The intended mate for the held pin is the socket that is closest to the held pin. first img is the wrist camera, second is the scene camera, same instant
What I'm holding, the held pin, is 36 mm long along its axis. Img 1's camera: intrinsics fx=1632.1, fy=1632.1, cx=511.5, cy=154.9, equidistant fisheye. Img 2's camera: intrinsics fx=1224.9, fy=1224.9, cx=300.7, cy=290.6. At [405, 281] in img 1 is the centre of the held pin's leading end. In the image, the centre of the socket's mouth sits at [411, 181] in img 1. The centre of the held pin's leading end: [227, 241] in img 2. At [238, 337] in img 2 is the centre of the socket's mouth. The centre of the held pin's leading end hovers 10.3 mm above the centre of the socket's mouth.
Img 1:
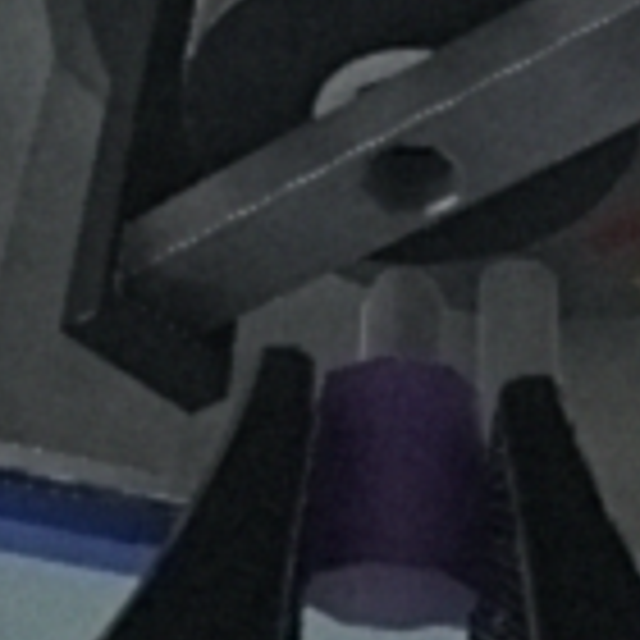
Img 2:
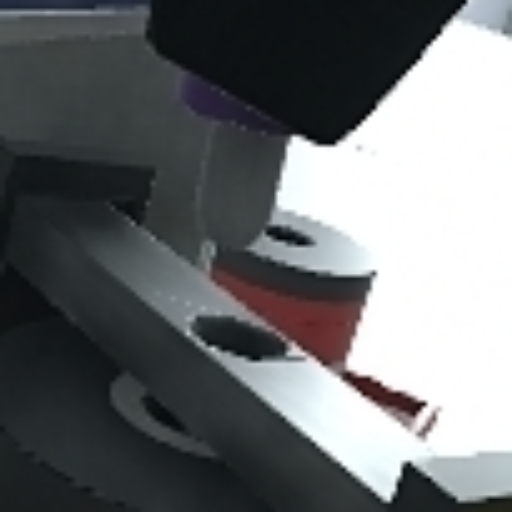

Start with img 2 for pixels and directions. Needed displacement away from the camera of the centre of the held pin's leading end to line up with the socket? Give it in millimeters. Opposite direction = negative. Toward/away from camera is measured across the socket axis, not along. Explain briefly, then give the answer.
Img 2: leading end at [227, 241], socket at [238, 337]
Img 1: leading end at [405, 281], socket at [411, 181]
Let g be the gap along the axis, d the offset away from img 2's camera, and s the offset to the right in img 2
s ≈ -4.3 mm
In img 2 it looks 9.6 mm out along the axis: 0.94 g + 0.35 d + 0.01 s = 9.6
In img 1 it looks -0.1 mm across the axis (right is positive): -1.0 d = -0.1
Solving: g = 10.2 mm, d = 0.1 mm
Answer: -0.1
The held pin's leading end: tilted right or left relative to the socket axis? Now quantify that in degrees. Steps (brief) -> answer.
Leading end at [227, 241]
10 mm back along its center line: [246, 153]
If it were straight, that would be at [252, 155]
The difference has a component of 6.4 px left
At about 9.39 px/mm, that's 6.4 / 9.39 = 0.7 mm
Its rear end leans asin(0.7 / 10) = 4° that way, so its leading end points right
Answer: right, 4°
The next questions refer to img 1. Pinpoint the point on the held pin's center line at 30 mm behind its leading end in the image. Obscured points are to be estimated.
[392, 542]
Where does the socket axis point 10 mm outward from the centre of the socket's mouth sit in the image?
[408, 254]
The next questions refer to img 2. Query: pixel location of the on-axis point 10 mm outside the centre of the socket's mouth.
[263, 255]
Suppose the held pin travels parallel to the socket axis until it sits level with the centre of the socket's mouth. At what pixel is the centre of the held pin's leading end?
[202, 325]
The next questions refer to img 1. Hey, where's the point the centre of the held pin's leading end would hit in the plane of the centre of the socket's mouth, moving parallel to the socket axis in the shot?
[408, 206]
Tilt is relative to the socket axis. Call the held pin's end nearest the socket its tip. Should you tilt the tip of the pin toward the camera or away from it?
away
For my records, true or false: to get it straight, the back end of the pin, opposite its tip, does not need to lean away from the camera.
True
